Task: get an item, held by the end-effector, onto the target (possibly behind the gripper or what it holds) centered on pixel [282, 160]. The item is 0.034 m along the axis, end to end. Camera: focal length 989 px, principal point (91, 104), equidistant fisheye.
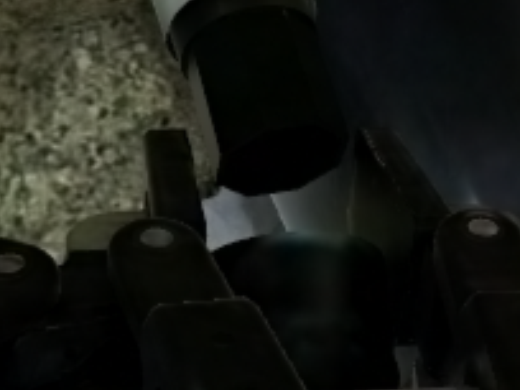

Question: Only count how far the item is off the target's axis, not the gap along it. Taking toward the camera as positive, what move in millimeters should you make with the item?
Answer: -13.4 mm

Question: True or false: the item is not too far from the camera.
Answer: True

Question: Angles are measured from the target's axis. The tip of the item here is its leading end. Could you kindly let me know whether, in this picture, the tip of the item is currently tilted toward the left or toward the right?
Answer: The tip is tilted toward the right.

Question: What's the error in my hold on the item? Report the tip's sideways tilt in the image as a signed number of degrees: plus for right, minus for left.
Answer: 9°

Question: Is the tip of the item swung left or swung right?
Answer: It's swung right.

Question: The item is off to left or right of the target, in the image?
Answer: Left
